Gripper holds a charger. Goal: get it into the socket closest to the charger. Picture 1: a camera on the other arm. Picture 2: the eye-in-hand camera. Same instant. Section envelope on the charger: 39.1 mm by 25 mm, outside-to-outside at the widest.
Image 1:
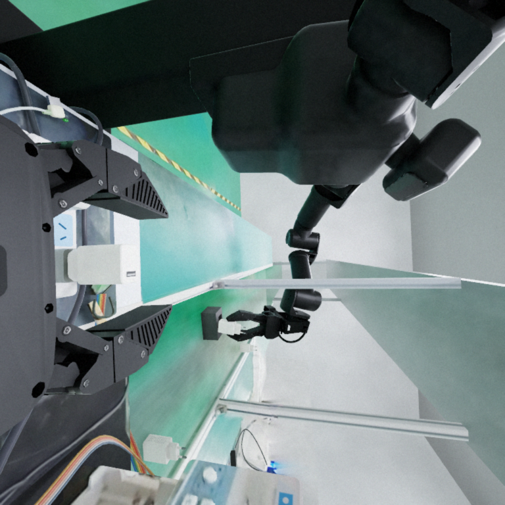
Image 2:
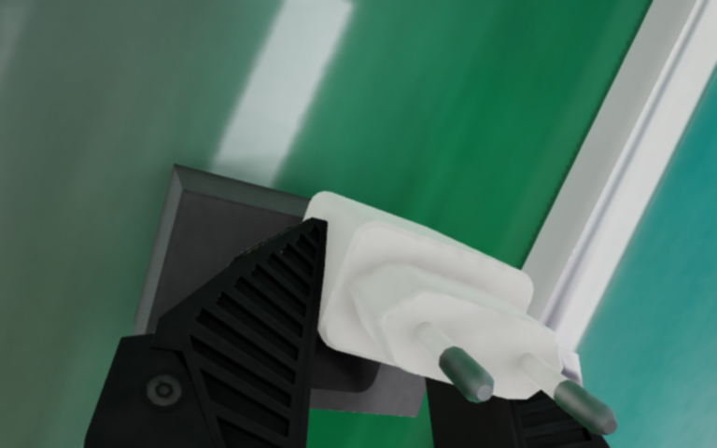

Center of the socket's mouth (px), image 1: (220, 321)
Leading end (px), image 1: (219, 325)
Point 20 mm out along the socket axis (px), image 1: (226, 321)
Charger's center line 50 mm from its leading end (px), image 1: (234, 328)
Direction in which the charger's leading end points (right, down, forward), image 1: [-0.97, -0.11, 0.22]
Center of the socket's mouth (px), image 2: (320, 341)
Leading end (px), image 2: (363, 251)
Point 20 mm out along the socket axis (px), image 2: (342, 373)
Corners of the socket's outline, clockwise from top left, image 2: (263, 281), (399, 305), (370, 394), (234, 381)
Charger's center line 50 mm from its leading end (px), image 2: (429, 307)
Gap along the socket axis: 8.2 mm
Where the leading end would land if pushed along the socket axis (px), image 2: (353, 243)
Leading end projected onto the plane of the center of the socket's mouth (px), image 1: (217, 325)
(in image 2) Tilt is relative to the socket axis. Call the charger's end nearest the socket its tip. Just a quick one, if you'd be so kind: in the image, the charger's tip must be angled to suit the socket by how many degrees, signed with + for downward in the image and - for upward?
-4°
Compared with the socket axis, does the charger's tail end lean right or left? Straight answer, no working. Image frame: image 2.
Left
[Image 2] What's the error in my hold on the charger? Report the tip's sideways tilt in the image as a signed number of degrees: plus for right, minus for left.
7°
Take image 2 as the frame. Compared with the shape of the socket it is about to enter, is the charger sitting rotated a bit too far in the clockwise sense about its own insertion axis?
Yes
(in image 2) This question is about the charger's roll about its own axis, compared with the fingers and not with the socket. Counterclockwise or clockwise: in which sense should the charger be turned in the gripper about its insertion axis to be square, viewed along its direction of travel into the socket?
Clockwise
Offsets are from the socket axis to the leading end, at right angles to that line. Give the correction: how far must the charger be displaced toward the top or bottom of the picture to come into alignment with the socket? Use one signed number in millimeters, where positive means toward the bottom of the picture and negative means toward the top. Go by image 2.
+29.9 mm
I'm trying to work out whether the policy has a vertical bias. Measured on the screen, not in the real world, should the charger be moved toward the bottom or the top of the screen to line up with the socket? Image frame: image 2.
Bottom
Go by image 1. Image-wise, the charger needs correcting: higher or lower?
Higher
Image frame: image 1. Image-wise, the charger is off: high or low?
Low
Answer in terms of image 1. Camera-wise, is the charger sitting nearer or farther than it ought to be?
nearer
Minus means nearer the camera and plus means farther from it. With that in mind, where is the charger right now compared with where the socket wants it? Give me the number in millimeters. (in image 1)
-28.9 mm
